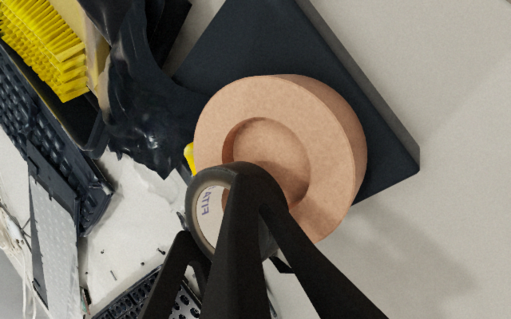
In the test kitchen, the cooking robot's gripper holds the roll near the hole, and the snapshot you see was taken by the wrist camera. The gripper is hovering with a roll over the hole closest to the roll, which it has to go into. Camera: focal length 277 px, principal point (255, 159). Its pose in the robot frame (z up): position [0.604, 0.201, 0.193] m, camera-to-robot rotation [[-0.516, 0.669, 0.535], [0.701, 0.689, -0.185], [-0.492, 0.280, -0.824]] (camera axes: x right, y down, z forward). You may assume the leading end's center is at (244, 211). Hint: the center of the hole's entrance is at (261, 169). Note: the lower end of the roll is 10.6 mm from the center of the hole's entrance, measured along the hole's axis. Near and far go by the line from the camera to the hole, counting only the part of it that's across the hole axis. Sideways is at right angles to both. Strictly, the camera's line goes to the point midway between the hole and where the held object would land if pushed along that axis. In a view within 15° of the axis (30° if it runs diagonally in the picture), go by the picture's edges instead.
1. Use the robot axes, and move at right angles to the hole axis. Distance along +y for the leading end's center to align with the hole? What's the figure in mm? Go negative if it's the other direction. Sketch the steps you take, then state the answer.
Move down in the image ≈ -12.0 mm, along [0.18, 0.98, 0.00]
Move farther from the camera ≈ -16.2 mm, along [0.98, -0.18, 0.00]
y: -12.0 × 0.98 + -16.2 × -0.18 = -8.8 mm
So: -8.8
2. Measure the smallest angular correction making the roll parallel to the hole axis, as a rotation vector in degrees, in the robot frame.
[-8, 1, 0]
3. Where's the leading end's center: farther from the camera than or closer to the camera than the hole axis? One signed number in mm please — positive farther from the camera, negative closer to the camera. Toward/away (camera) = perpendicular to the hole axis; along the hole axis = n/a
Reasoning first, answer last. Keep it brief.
Leading end at (244, 211), hole at (261, 169)
Gap along the axis ≈ 10.6 mm
Pushed straight in, it lands at (255, 203)
Its miss has a component of 25.0 px farther from the camera
Scale that way ≈ 1.55 px/mm
Offset = 25.0 / 1.55 = 16.1 mm
So: 16.1
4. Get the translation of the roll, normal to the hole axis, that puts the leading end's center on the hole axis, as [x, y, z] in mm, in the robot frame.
[-18.1, -8.8, 0.0]
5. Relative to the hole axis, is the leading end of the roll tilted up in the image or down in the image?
down
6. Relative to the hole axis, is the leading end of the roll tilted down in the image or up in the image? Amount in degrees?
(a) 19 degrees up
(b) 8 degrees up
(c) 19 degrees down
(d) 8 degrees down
d
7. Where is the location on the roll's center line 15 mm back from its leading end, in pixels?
(225, 222)
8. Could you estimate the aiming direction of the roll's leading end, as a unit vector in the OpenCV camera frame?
[0.57, -0.17, 0.81]
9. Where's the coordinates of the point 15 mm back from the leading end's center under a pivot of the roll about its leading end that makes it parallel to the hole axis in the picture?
(227, 226)
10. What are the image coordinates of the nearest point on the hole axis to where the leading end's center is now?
(250, 176)
